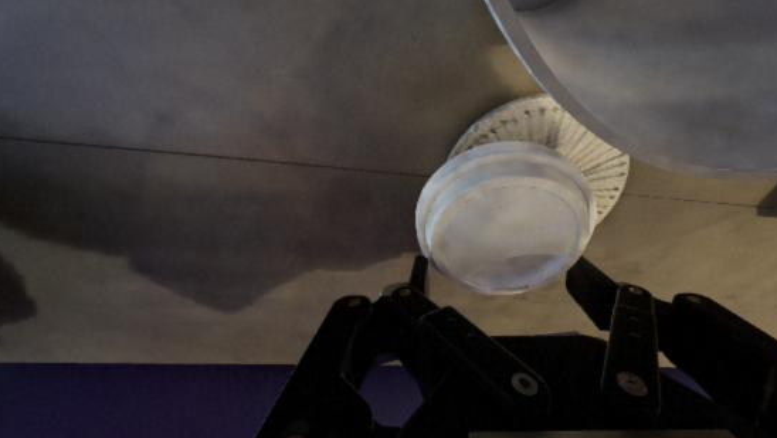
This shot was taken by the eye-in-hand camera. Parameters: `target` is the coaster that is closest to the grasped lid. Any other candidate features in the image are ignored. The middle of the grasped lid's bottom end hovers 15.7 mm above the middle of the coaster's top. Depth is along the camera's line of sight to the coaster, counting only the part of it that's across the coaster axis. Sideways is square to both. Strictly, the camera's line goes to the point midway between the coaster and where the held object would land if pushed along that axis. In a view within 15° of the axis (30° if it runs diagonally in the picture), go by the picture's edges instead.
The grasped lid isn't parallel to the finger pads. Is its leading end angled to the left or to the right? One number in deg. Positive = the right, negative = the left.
0.9

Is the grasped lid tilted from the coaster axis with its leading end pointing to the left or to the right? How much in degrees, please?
2.6° right

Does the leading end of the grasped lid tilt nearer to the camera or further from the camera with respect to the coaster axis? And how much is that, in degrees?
2.0° further

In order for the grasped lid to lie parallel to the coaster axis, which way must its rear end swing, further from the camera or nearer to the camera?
Further
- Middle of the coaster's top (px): (533, 193)
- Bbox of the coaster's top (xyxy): [441, 96, 630, 258]
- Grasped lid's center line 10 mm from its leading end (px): (504, 234)
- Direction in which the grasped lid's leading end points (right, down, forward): [0.00, -0.58, 0.82]
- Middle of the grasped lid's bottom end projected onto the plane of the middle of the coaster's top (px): (495, 205)
